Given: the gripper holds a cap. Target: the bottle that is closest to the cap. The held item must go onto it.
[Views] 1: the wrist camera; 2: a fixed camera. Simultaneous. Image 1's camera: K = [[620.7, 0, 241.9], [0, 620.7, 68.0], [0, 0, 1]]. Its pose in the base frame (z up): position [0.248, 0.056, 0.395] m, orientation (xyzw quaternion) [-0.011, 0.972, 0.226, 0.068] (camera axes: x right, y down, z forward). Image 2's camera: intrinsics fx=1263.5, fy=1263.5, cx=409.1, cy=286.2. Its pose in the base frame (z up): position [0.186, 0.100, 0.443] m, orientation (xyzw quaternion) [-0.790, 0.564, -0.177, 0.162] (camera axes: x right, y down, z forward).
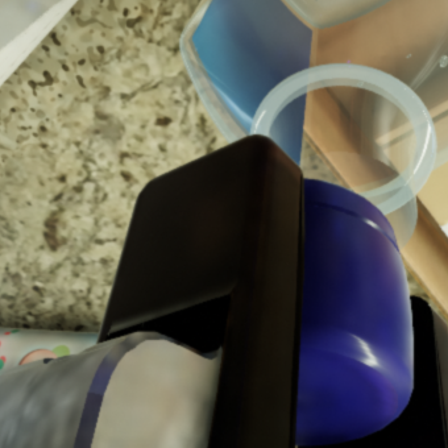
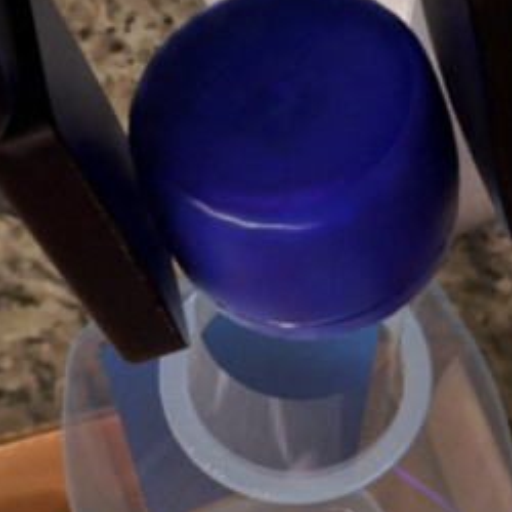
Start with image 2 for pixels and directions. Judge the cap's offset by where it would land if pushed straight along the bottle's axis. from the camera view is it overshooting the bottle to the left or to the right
to the right
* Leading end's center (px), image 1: (290, 243)
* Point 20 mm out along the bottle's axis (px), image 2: (305, 210)
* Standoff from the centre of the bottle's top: 6.8 mm
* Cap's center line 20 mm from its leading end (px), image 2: (280, 107)
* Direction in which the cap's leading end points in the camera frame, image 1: [0.07, -0.62, 0.78]
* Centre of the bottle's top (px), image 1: (341, 214)
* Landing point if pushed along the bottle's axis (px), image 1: (293, 213)
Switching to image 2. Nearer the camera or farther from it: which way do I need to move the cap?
Nearer the camera.
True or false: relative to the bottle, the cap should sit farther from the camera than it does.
False
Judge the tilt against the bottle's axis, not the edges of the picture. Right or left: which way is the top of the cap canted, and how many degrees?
Left, 12 degrees
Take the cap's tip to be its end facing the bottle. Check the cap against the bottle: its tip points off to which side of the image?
Right
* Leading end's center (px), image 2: (319, 216)
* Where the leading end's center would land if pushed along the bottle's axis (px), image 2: (317, 246)
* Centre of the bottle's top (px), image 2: (300, 303)
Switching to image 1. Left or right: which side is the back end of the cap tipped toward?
Right
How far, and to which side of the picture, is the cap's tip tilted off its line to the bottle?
3° to the left
